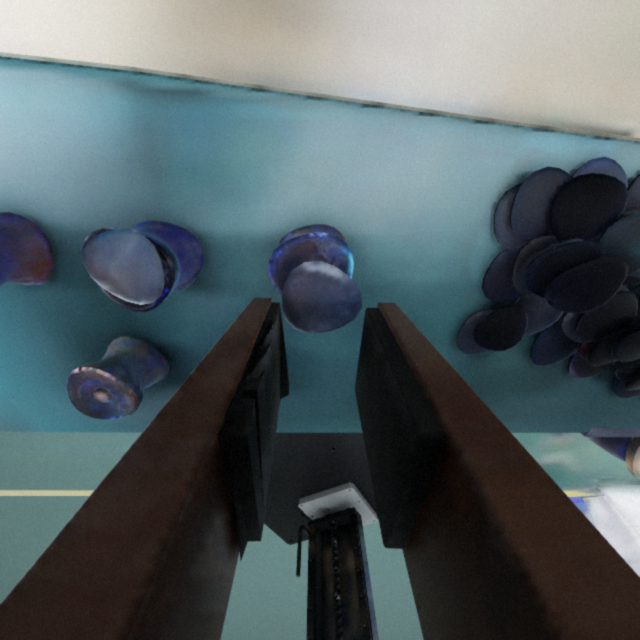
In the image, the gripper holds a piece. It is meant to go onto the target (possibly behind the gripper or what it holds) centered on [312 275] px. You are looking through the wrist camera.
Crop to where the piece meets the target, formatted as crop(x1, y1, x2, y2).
crop(220, 230, 400, 410)
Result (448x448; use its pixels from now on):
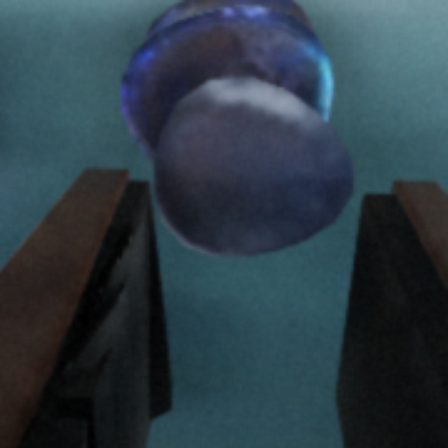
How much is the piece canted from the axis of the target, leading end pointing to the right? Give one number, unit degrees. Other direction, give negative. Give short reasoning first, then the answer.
Leading end at [249, 172]
10 mm back along its center line: [250, 226]
If it were straight, that would be at [250, 215]
The difference has a component of 0.7 px to the left
At about 11.55 px/mm, that's 0.7 / 11.55 = 0.1 mm
Its tail end leans asin(0.1 / 10) = 1° that way, so its leading end points to the right
Answer: +1
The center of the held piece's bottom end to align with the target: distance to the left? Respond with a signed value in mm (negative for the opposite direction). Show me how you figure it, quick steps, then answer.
Leading end at [249, 172], target at [229, 113]
Gap along the axis ≈ 8.2 mm
Pushed straight on, it lands at [247, 146]
Its miss has a component of 17.7 px to the right
Scale that way ≈ 9.04 px/mm
Offset = 17.7 / 9.04 = 2.0 mm
Answer: +2.0
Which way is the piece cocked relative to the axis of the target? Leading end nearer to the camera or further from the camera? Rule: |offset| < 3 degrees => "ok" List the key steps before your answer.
If it were straight, the piece would be seen about 21° from end-on
It's seen about 28° from end-on
Its tail end leans 28 - 21 = 7° further from the camera, so its leading end points nearer to the camera
Answer: nearer
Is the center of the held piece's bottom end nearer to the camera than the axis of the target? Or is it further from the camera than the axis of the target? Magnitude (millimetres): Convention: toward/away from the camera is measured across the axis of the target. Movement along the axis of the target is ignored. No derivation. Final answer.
3.7 mm further
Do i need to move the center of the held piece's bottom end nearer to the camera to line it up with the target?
yes
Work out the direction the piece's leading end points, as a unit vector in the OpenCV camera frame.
[-0.01, -0.54, 0.84]
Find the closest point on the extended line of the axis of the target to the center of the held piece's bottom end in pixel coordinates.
[229, 137]
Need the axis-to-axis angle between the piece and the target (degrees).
7
